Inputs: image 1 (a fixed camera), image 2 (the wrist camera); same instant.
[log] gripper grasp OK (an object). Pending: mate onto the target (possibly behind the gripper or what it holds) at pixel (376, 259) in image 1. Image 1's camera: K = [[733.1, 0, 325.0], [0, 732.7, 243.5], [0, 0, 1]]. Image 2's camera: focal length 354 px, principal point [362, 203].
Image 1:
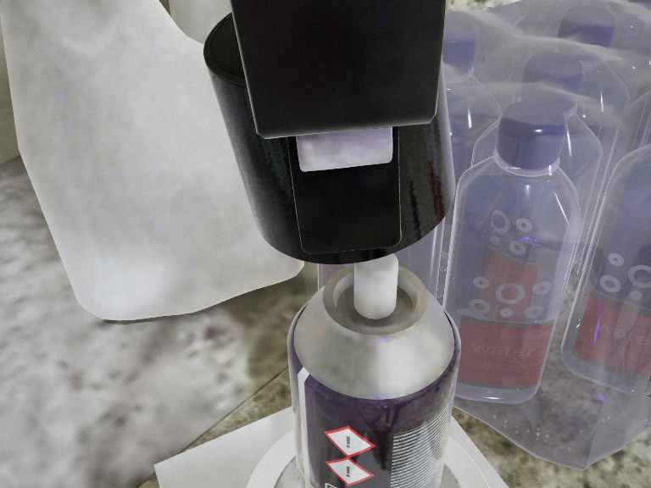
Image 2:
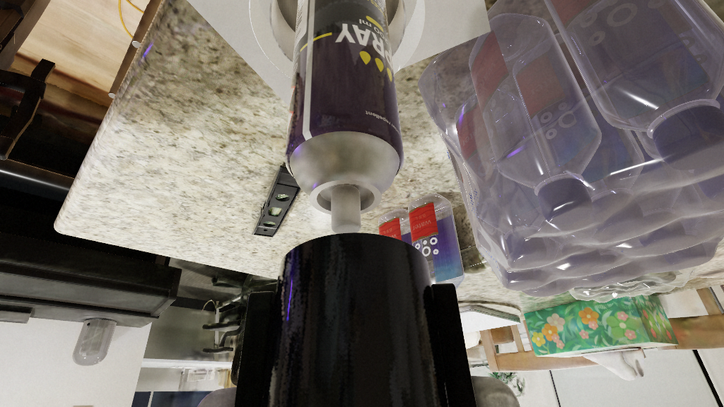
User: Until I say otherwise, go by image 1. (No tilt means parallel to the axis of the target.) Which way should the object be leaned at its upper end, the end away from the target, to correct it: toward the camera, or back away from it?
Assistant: Back away from it
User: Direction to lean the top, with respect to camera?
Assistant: Away from the camera.
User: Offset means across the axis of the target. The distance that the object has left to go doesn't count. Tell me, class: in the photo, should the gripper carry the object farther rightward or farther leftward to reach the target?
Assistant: It should carry it farther rightward.
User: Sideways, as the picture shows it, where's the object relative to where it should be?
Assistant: Too far left
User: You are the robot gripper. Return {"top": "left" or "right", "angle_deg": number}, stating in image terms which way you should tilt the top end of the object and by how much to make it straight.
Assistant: {"top": "right", "angle_deg": 10}
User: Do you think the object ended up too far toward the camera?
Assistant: No
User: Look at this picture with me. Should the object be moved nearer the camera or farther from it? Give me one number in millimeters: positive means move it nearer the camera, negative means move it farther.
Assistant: +2 mm
